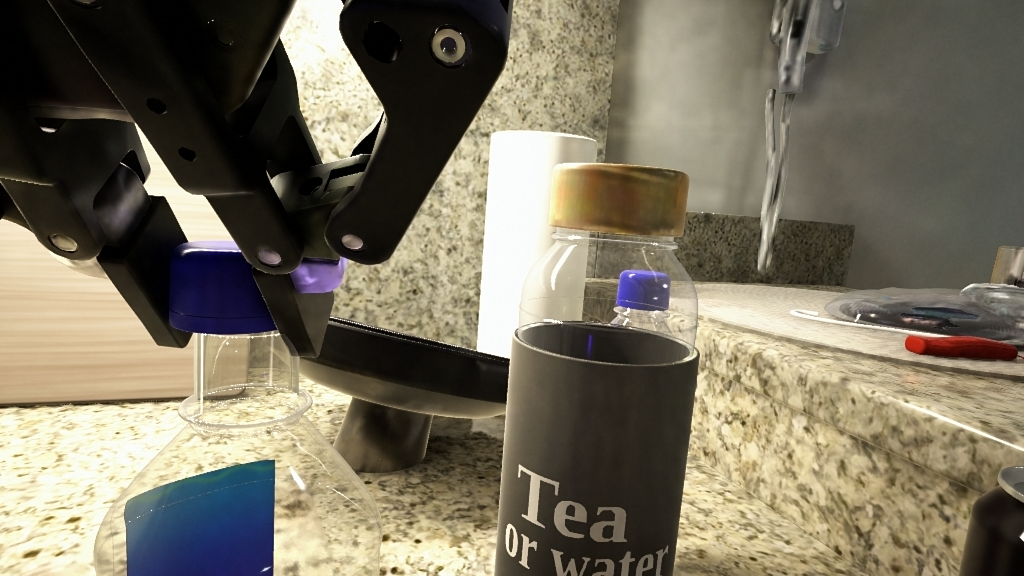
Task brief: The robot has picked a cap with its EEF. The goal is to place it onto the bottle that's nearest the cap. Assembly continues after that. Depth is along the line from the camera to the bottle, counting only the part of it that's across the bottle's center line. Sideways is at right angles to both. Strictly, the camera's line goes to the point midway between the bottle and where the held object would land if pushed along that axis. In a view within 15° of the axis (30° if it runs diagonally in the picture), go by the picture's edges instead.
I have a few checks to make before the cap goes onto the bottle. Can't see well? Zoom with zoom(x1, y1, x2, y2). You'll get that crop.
zoom(90, 150, 350, 410)
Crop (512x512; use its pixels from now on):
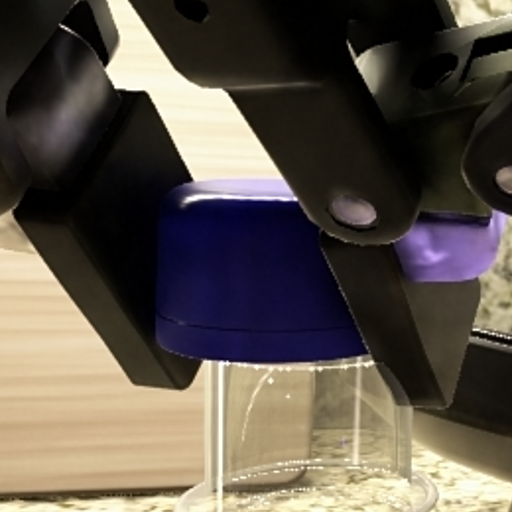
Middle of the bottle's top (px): [312, 347]
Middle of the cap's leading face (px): [286, 337]
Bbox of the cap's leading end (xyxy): [156, 314, 406, 364]
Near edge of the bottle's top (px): [313, 370]
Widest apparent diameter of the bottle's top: 212 px
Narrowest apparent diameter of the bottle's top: 43 px
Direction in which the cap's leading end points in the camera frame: [-0.07, 0.99, 0.15]
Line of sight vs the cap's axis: 77°
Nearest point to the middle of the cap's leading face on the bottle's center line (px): [312, 340]
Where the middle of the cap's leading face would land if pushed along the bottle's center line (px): [286, 344]

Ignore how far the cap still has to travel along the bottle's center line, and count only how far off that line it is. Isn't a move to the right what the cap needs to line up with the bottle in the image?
Yes

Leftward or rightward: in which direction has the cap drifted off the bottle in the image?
Leftward

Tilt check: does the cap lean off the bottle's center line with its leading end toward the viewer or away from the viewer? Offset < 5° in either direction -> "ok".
ok

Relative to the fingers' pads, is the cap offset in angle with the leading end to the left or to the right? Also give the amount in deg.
0°

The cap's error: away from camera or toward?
Away from the camera.

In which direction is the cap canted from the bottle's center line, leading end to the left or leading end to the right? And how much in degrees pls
0°
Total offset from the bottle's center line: 0.4 cm
